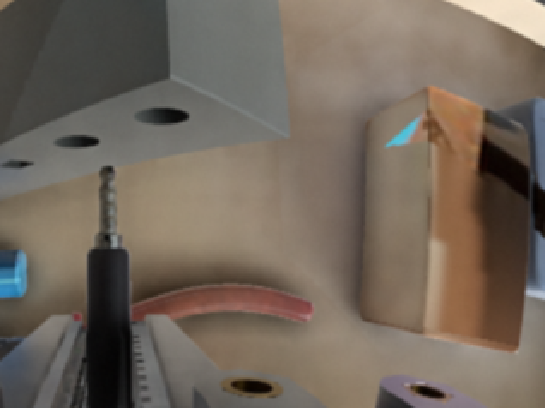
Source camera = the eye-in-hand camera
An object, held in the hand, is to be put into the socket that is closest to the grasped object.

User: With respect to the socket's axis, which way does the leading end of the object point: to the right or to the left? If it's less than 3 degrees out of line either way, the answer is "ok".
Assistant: ok

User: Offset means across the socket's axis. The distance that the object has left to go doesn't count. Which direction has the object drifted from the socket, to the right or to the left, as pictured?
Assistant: It has drifted to the right.

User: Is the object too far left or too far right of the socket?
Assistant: right

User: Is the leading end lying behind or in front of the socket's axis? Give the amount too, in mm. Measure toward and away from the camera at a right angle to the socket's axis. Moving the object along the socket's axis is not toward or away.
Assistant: 1.8 mm in front
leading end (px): (107, 165)
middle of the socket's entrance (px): (76, 142)
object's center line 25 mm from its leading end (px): (108, 285)
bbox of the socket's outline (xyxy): [53, 135, 100, 148]
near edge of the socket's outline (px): (75, 135)
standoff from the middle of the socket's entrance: 5.8 mm
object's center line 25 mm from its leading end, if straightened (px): (109, 286)
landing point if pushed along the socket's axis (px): (107, 139)
